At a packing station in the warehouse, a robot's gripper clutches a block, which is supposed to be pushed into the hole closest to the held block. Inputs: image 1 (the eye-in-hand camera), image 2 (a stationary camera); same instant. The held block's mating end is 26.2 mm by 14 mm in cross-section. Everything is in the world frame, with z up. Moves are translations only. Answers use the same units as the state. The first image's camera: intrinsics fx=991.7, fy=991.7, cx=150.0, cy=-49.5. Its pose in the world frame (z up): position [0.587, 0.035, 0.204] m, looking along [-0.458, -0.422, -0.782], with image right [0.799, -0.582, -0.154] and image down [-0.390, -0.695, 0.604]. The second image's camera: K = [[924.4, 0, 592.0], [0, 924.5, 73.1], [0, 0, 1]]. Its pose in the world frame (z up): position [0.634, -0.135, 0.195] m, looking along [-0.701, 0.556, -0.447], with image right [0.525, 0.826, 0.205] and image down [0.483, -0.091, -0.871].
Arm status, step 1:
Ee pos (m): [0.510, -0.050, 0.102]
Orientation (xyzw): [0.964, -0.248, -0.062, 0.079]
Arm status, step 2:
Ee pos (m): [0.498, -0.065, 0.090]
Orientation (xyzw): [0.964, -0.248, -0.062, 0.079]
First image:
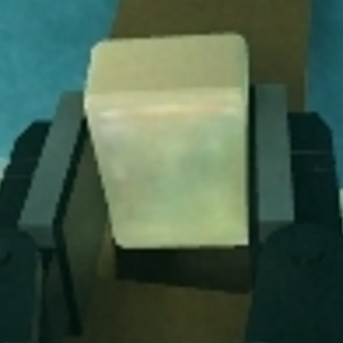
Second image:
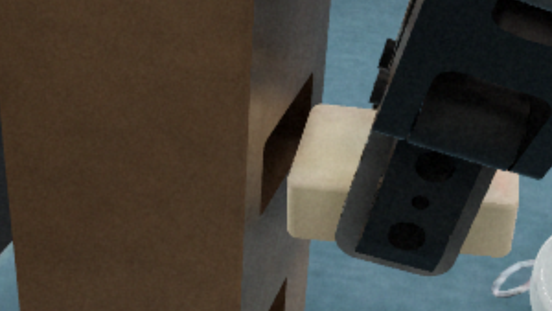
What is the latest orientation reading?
[0.964, -0.248, -0.062, 0.079]
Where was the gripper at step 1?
[0.510, -0.050, 0.102]
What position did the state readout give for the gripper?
[0.498, -0.065, 0.090]
